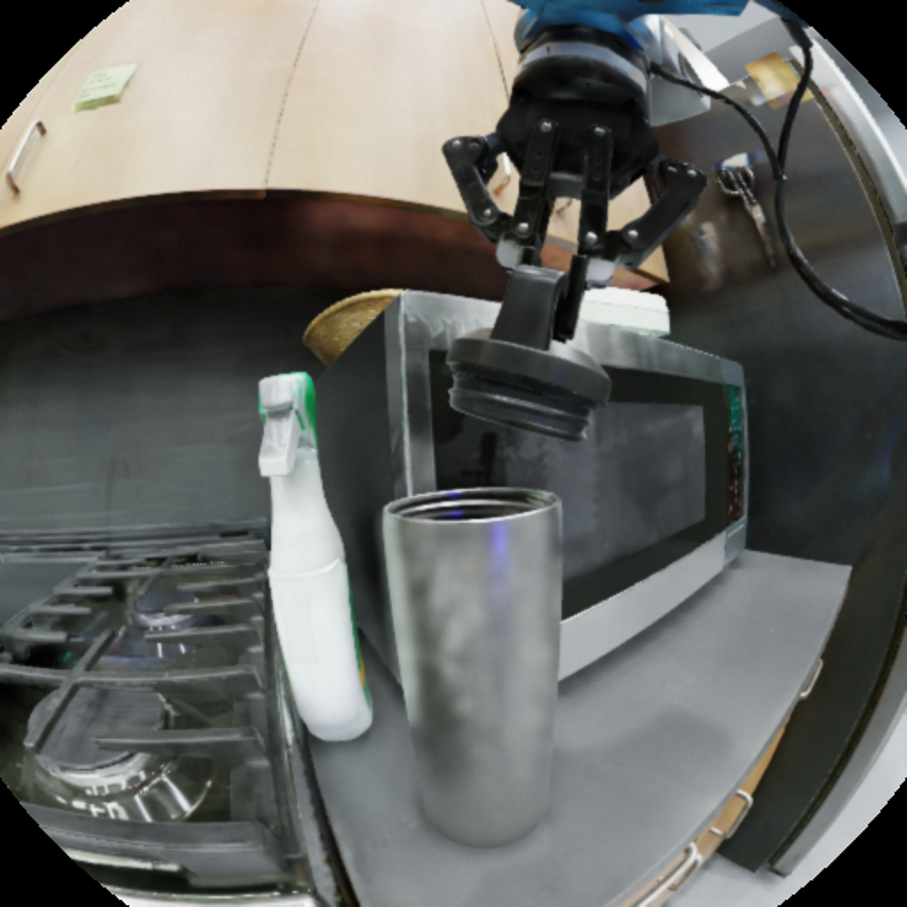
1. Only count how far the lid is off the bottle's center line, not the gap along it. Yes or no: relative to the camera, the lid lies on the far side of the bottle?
Yes

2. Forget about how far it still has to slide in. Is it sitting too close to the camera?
No

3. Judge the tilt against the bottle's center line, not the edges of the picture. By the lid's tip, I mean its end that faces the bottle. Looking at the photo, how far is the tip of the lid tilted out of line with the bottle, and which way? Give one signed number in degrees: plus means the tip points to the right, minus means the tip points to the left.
-18.8°

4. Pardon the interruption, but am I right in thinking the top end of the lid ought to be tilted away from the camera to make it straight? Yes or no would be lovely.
Yes

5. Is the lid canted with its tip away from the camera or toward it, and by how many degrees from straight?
Tip away from the camera, 4.7°

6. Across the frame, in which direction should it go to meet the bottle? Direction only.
left

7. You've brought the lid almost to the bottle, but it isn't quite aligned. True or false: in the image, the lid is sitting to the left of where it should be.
False

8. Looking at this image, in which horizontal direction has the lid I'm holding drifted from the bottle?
To the right.
